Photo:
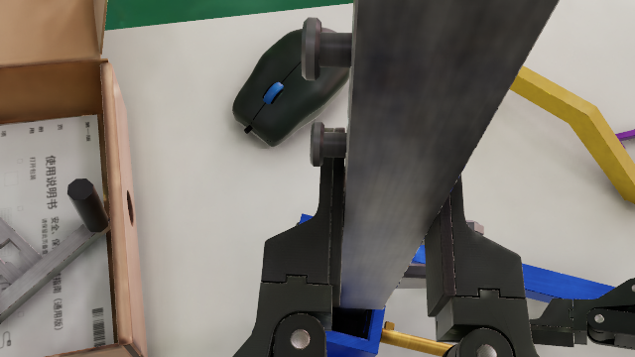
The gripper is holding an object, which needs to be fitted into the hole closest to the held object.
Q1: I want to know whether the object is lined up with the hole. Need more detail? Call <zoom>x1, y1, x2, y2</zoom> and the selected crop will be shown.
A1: <zoom>240, 147, 450, 357</zoom>
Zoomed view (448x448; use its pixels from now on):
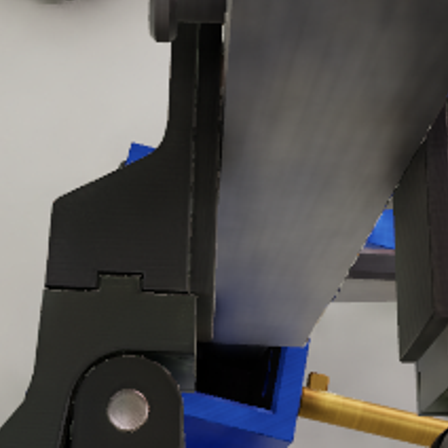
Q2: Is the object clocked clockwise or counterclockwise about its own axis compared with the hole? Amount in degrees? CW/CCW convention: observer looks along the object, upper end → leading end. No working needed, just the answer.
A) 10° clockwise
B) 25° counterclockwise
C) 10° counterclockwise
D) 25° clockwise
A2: C
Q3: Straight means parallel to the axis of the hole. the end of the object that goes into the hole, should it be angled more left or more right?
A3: left
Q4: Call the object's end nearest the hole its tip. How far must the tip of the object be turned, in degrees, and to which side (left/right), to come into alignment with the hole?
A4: 8 degrees, left
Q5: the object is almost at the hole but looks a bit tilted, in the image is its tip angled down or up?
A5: its tip is angled up.
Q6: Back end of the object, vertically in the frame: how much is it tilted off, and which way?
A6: 8°, down
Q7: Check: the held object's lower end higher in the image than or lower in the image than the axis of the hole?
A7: higher
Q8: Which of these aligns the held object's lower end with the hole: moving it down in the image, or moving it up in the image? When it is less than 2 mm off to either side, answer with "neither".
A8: down
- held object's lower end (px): [258, 296]
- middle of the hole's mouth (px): [234, 352]
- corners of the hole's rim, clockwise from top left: [197, 295], [289, 318], [273, 412], [177, 387]
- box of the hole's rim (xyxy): [177, 295, 289, 412]
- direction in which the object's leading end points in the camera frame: [0.02, 0.35, 0.94]
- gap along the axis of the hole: 21.9 mm
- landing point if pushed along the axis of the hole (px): [240, 327]
